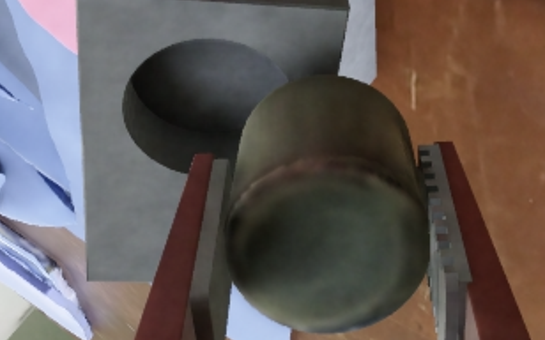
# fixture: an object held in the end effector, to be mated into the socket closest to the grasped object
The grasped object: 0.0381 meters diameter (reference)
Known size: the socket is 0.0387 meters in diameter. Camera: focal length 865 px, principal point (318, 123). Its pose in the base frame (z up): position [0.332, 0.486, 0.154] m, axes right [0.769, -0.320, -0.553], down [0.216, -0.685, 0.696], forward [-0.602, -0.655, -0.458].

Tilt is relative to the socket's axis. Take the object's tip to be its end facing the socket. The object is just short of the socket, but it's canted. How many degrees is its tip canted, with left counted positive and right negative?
-5°

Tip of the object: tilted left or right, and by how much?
Right by 5°

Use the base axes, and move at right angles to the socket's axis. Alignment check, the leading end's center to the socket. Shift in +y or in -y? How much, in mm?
+y, 13.8 mm

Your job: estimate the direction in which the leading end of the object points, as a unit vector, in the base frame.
[-0.64, -0.31, -0.71]

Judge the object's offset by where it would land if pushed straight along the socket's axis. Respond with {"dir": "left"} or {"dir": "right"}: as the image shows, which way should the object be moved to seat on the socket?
{"dir": "left"}

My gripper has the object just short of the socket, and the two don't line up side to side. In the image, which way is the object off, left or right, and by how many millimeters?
Right, 25.2 mm

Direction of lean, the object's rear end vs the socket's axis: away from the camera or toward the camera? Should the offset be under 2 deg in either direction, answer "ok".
toward

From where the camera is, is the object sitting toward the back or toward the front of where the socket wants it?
back

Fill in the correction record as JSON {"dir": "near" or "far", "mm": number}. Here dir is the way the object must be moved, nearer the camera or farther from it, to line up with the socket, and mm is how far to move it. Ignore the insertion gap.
{"dir": "near", "mm": 6.4}

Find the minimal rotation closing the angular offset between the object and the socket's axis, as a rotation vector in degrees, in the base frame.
[10, 0, -10]
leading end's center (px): (325, 151)
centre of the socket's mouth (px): (209, 111)
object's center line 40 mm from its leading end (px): (327, 249)
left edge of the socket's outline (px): (123, 117)
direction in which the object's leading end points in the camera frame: [0.00, -0.42, 0.91]
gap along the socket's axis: 9.5 mm
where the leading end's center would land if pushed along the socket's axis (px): (321, 125)
